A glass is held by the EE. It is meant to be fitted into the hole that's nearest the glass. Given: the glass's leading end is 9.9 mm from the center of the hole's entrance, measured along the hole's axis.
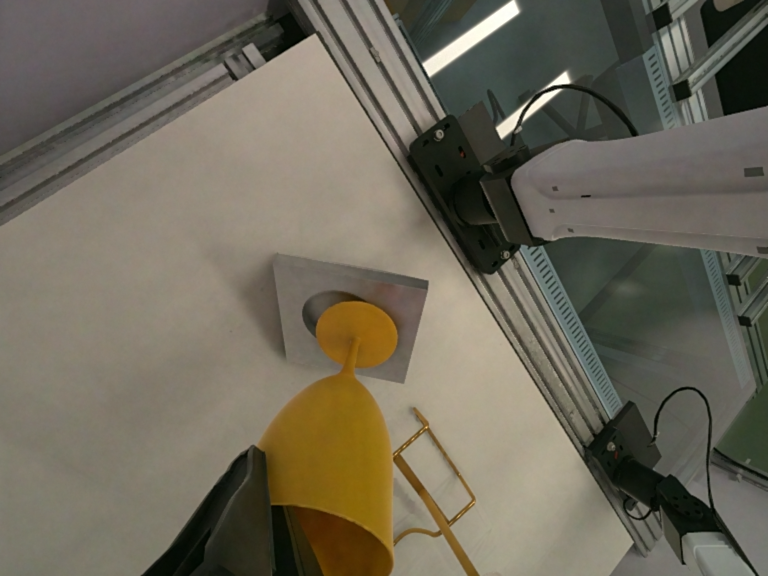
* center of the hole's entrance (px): (341,322)
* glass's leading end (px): (356,336)
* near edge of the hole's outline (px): (351,293)
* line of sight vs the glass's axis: 38 deg
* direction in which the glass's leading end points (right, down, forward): [0.07, -0.46, 0.88]
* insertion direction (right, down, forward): [0.16, -0.61, 0.78]
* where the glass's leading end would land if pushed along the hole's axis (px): (359,328)

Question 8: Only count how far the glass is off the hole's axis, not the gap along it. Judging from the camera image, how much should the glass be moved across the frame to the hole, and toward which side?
17.1 mm toward the left

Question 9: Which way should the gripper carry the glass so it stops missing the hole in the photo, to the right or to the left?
It should carry it to the left.

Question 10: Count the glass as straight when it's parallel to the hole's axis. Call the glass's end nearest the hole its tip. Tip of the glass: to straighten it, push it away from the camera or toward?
Toward

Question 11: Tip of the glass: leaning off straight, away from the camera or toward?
Away

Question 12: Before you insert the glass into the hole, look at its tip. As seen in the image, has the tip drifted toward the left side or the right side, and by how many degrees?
The left side, 2 degrees

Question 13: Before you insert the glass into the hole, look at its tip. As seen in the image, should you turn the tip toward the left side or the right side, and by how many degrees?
The right side, 2 degrees
